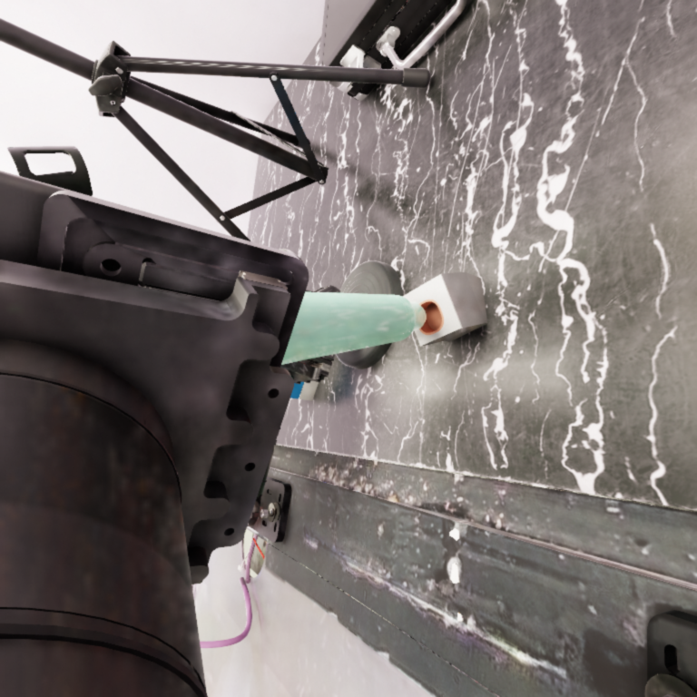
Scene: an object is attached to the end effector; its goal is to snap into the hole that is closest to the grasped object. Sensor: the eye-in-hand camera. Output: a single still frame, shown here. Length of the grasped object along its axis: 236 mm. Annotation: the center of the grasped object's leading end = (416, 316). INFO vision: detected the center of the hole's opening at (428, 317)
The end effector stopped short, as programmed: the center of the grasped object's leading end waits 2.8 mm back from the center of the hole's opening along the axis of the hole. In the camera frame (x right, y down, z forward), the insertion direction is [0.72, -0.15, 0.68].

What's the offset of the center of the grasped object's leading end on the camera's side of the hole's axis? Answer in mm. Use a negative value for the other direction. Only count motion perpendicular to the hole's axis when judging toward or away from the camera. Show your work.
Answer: Leading end at (416, 316), hole at (428, 317)
Gap along the axis ≈ 2.8 mm
Pushed straight in, it lands at (419, 316)
Its miss has a component of 9.3 px farther from the camera
Scale that way ≈ 1.08 px/mm
Offset = 9.3 / 1.08 = 8.6 mm
Answer: -8.6
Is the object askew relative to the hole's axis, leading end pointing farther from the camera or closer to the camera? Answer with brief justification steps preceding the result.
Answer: Leading end at (416, 316)
50 mm back along its center line: (385, 319)
If it were straight, that would be at (371, 324)
The difference has a component of 12.7 px closer to the camera
At about 1.1 px/mm, that's 12.7 / 1.1 = 11.5 mm
Its back end leans asin(11.5 / 50) = 13° that way, so its leading end points farther from the camera
Answer: farther
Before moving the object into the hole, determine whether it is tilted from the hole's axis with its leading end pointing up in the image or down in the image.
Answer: down
